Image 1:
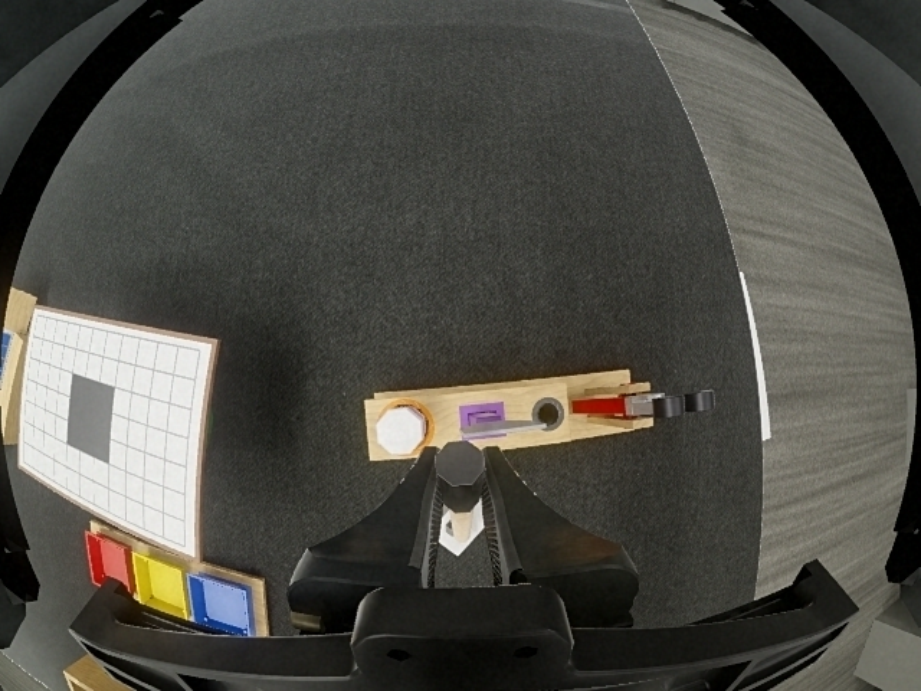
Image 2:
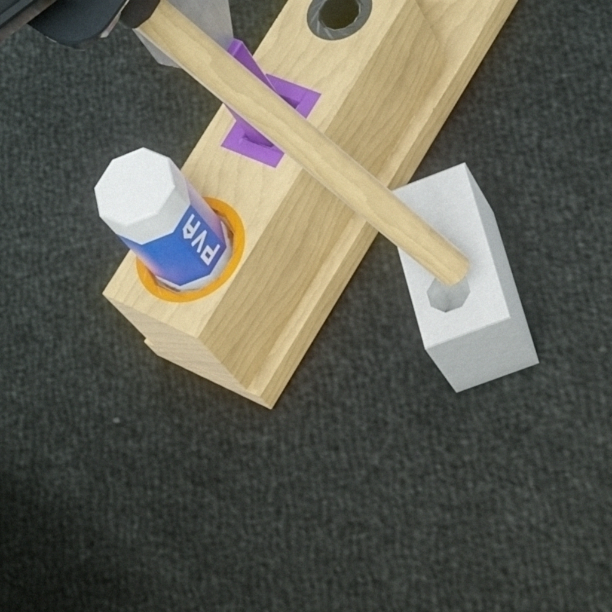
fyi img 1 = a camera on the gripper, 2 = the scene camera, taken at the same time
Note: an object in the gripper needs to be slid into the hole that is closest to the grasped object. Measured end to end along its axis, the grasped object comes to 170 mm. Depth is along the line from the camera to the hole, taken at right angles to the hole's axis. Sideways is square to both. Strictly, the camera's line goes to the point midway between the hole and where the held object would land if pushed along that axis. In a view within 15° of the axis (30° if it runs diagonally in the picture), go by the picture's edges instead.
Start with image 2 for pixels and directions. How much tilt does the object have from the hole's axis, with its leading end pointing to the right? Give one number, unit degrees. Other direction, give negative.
14
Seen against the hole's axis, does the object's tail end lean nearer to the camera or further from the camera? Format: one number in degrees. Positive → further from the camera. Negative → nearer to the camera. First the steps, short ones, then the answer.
Leading end at (457, 271)
50 mm back along its center line: (344, 176)
If it were straight, that would be at (405, 190)
The difference has a component of 55.5 px further from the camera
At about 2.99 px/mm, that's 55.5 / 2.99 = 18.6 mm
Its tail end leans asin(18.6 / 50) = 22° that way, so its leading end points nearer to the camera
Final answer: 22
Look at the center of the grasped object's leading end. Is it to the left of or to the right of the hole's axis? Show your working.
Leading end at (457, 271), hole at (448, 291)
Gap along the axis ≈ 8.1 mm
Pushed straight in, it lands at (464, 283)
Its miss has a component of 18.0 px to the right
Scale that way ≈ 3.39 px/mm
Offset = 18.0 / 3.39 = 5.3 mm
Final answer: right
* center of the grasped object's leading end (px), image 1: (462, 535)
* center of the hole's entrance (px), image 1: (454, 527)
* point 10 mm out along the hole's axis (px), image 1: (455, 532)
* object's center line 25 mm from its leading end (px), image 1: (461, 531)
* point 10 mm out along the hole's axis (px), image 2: (438, 276)
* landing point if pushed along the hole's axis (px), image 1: (461, 531)
